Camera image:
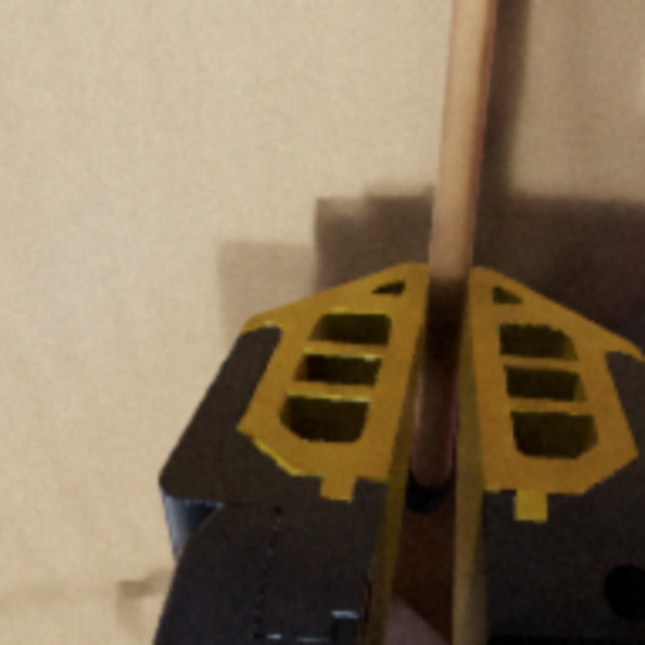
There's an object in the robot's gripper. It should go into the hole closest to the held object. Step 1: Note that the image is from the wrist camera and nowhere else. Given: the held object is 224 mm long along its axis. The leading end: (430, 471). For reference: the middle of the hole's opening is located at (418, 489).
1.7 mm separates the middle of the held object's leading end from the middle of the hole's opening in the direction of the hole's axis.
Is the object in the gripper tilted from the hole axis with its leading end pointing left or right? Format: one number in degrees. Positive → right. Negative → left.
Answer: 0.8
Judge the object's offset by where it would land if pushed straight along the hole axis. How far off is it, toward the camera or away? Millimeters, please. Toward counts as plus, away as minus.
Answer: -3.1 mm
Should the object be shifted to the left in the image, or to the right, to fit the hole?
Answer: It should be shifted to the left.
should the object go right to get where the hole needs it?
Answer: no
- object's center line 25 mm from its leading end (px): (438, 382)
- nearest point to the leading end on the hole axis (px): (419, 483)
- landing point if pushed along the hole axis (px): (430, 477)
